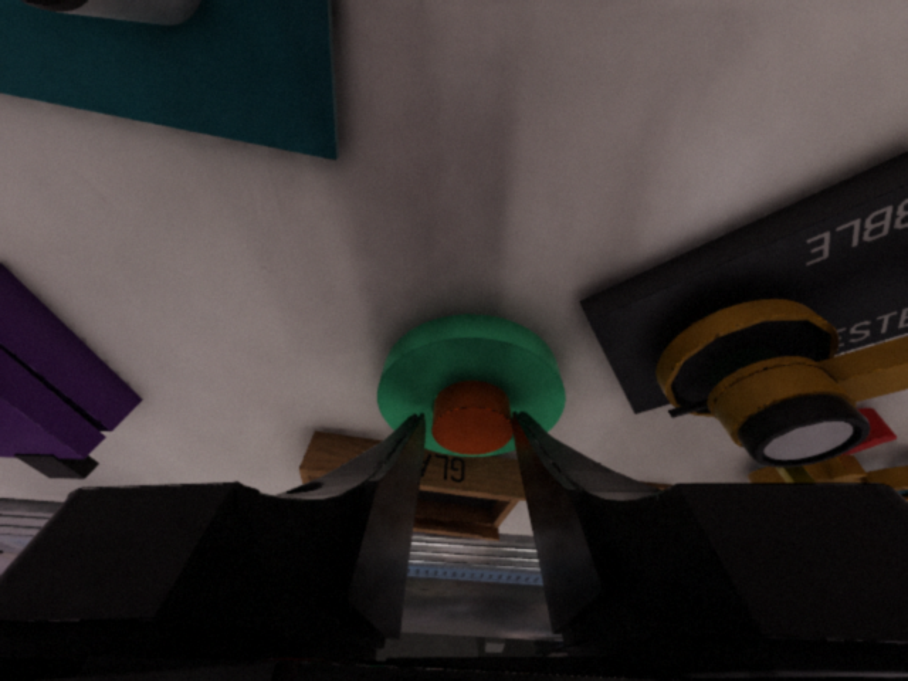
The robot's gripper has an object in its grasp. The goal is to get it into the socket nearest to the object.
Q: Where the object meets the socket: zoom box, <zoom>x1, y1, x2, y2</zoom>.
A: <zoom>390, 290, 560, 460</zoom>
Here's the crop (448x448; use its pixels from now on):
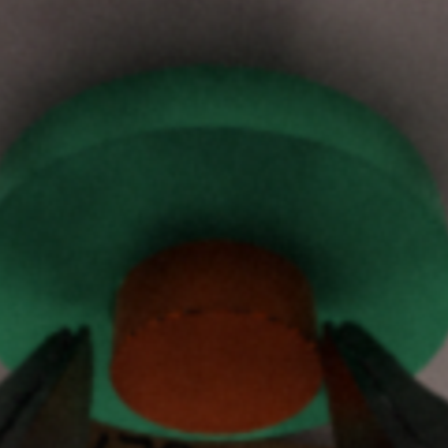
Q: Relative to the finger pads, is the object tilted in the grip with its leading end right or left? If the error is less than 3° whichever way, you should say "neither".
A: neither
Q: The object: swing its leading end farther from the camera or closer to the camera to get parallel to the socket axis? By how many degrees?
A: 1° closer
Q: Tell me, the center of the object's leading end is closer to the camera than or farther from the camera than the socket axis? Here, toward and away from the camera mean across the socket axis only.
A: closer
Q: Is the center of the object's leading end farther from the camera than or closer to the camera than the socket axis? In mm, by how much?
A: 3.2 mm closer
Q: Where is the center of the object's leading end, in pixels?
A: [214, 307]
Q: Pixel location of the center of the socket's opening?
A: [209, 314]
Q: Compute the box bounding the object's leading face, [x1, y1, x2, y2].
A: [116, 238, 314, 366]
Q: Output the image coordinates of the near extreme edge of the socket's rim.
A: [209, 247]
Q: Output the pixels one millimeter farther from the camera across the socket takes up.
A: 3.4
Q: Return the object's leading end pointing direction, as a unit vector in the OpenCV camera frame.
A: [0.02, -0.64, 0.77]
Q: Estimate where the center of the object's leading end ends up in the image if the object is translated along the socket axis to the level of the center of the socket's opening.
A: [214, 304]
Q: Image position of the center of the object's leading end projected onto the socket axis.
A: [209, 318]
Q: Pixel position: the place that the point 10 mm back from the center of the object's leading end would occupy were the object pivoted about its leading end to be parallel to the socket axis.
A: [214, 353]
